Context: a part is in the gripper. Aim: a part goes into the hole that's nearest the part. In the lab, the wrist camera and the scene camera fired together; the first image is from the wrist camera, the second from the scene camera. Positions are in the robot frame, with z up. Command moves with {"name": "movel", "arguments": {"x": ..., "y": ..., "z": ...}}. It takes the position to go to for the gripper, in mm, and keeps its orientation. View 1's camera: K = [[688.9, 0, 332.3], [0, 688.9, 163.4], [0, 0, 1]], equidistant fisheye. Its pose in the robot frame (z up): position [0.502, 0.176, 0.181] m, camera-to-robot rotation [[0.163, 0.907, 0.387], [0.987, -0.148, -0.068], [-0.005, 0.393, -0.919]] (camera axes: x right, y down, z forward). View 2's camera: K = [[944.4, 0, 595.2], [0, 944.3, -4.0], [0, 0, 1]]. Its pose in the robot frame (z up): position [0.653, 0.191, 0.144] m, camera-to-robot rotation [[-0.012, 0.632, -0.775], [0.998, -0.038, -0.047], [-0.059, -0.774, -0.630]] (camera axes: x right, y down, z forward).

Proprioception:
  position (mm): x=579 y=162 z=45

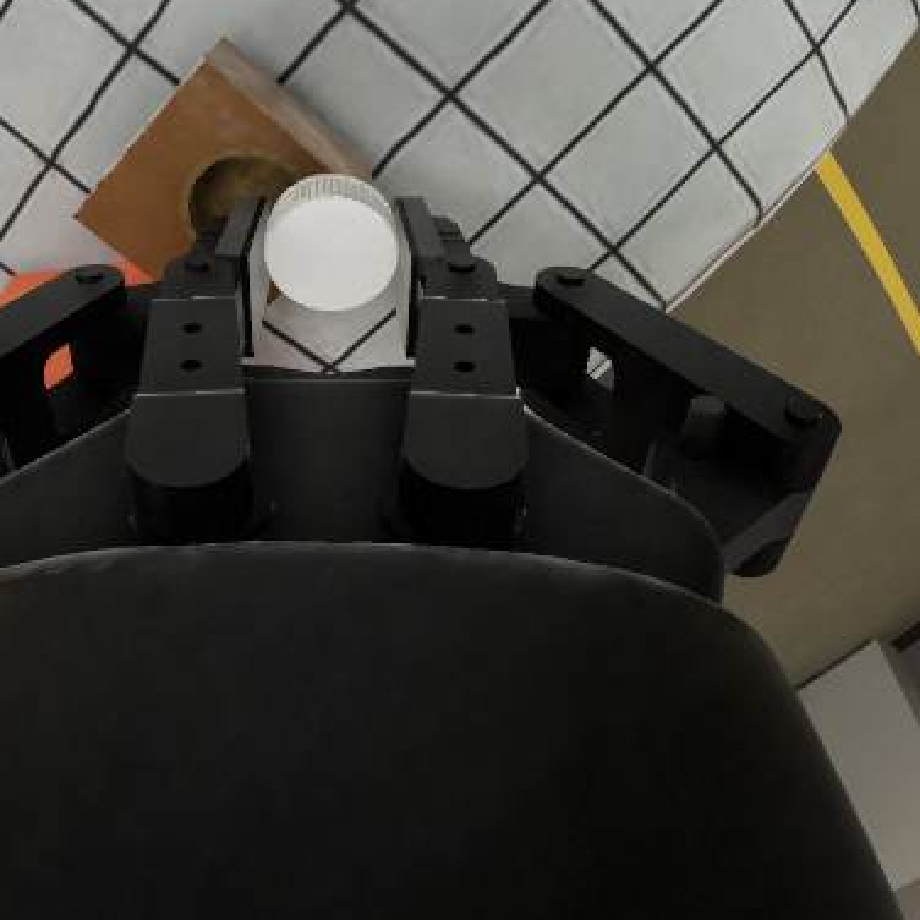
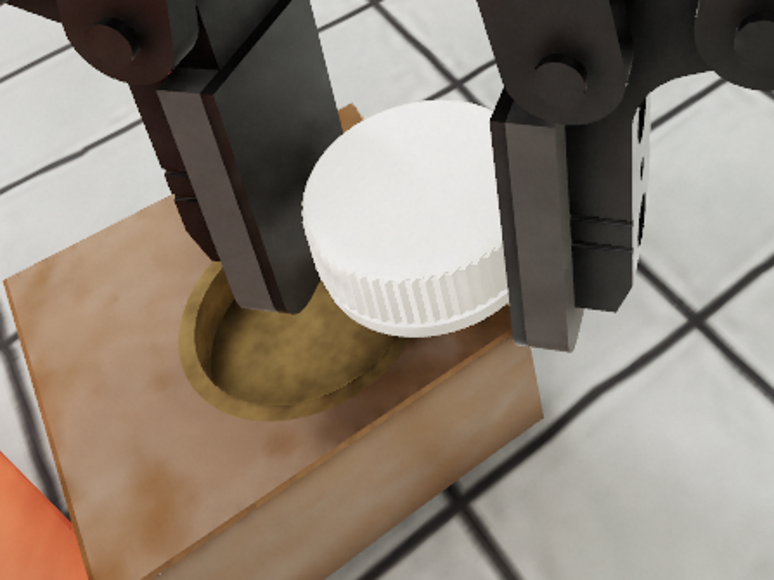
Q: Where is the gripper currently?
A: x=579 y=162 z=45

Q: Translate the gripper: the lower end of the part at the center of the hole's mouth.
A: {"name": "movel", "arguments": {"x": 578, "y": 141, "z": 30}}
